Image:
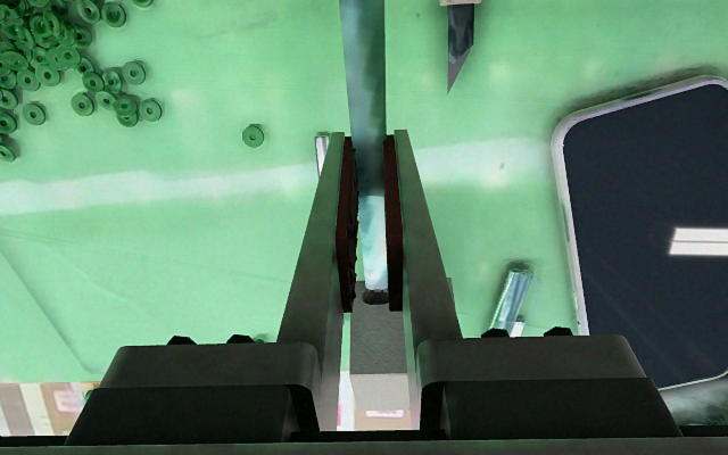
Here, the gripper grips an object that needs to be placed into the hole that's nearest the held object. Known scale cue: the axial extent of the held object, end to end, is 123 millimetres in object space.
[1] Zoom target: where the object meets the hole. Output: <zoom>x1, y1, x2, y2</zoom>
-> <zoom>300, 210, 420, 330</zoom>
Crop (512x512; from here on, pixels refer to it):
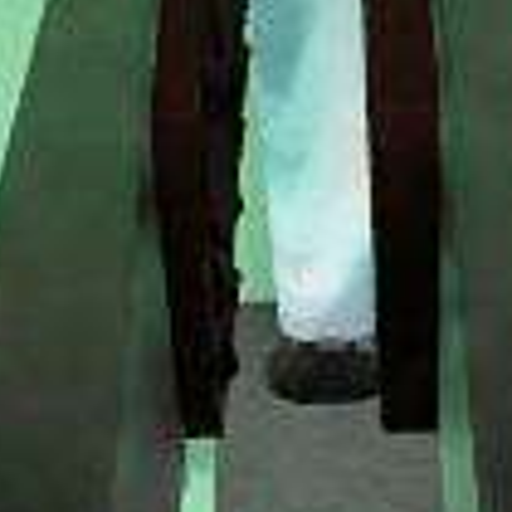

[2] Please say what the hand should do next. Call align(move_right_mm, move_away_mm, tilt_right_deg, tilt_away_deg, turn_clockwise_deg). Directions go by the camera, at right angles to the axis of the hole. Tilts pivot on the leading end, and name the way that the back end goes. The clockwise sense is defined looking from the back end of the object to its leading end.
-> align(-0.4, -2.7, -1, 0, 0)
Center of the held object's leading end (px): (329, 322)
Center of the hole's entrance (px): (328, 369)
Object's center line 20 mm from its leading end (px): (322, 200)
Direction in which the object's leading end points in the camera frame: [0.05, 0.60, 0.80]
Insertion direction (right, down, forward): [0.06, 0.60, 0.80]
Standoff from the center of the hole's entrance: 4 mm
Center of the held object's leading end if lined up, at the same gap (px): (326, 348)
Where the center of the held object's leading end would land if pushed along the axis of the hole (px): (331, 343)
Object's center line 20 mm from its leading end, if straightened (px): (320, 200)
